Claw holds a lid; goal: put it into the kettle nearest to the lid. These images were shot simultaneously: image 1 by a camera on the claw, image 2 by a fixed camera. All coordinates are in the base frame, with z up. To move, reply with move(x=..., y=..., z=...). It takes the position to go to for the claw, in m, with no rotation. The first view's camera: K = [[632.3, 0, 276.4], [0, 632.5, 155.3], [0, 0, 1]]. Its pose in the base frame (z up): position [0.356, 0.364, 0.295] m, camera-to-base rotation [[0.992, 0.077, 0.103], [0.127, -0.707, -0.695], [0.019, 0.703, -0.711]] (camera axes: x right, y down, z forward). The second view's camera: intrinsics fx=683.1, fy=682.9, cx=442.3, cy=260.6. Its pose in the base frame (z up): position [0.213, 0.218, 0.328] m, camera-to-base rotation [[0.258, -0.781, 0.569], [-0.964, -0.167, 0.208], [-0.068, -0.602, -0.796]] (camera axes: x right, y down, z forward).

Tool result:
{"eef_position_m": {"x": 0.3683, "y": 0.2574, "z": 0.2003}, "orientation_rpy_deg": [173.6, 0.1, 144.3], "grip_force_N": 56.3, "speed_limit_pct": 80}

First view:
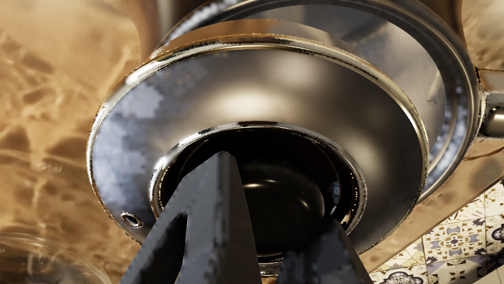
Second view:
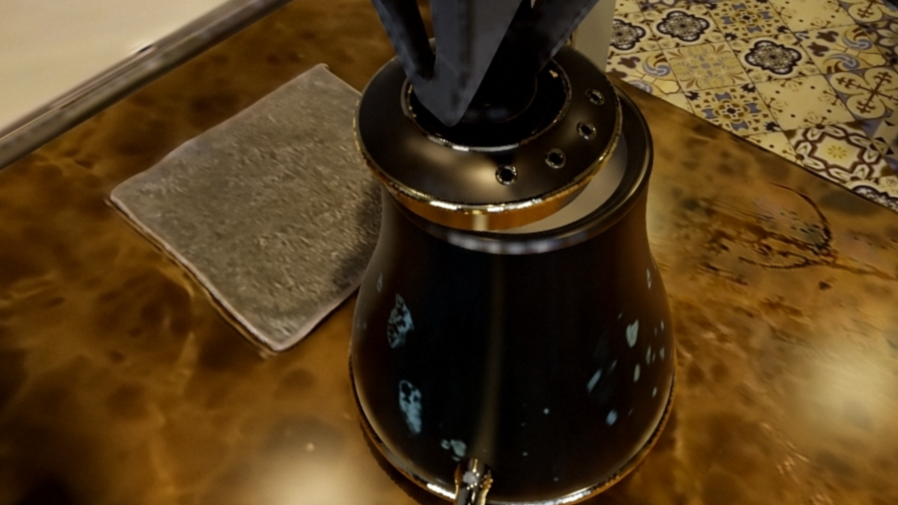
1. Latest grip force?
56.3 N
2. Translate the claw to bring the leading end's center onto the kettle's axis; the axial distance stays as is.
move(x=0.3818, y=0.2515, z=0.2003)
